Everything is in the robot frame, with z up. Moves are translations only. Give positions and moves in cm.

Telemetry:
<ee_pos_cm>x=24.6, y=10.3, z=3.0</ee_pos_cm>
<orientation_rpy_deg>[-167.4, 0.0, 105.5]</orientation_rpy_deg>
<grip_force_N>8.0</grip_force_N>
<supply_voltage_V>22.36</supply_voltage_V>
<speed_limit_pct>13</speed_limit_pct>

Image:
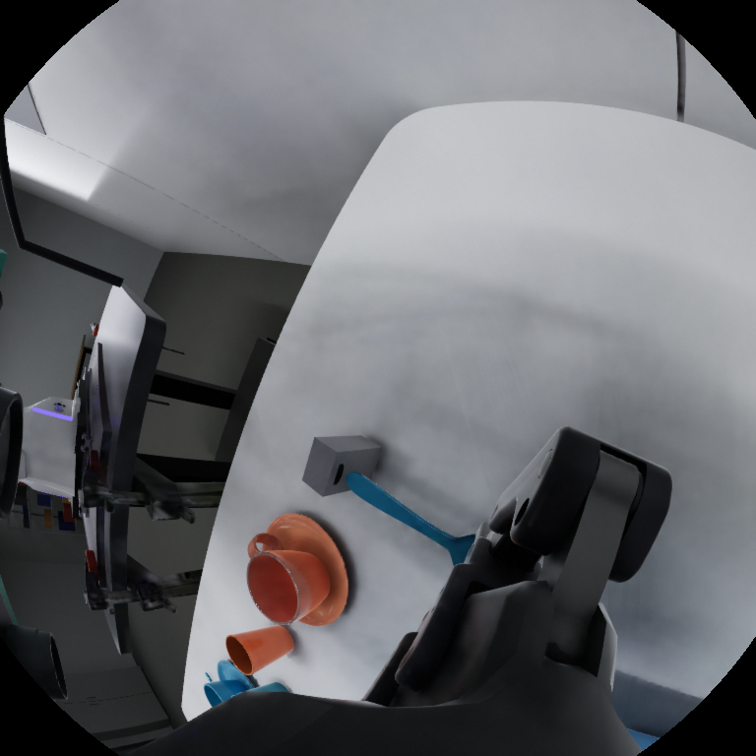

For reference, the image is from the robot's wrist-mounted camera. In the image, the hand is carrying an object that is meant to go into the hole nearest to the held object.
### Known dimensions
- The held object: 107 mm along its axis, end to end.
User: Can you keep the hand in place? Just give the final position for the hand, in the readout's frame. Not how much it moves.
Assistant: x=24.6, y=10.3, z=3.0
